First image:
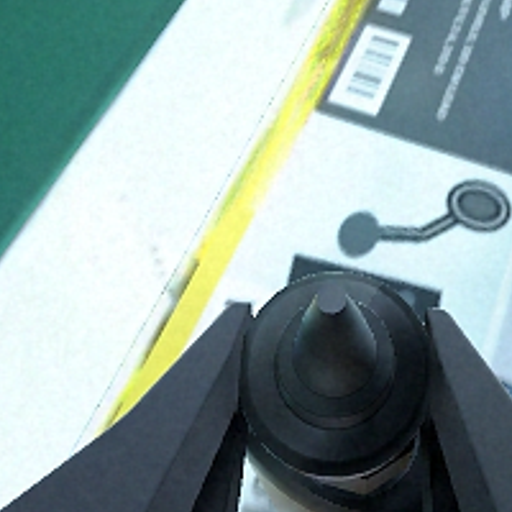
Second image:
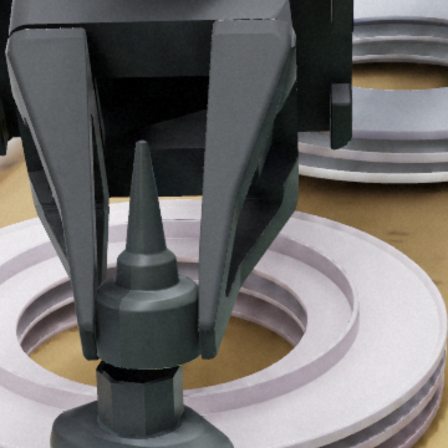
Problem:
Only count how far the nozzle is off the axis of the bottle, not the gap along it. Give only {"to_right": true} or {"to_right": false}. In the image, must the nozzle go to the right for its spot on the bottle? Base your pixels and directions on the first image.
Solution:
{"to_right": true}

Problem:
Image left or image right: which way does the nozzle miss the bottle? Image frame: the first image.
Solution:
Image left

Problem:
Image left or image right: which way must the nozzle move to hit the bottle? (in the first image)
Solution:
Image right

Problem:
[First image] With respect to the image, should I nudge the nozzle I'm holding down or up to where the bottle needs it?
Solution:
down

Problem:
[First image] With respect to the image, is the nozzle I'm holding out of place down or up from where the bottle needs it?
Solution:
up

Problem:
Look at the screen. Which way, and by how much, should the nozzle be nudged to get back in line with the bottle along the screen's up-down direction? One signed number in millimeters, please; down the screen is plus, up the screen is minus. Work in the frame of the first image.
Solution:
+1.9 mm

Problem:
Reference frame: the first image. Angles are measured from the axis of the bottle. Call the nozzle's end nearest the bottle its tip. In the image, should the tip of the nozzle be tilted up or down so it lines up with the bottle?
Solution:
down
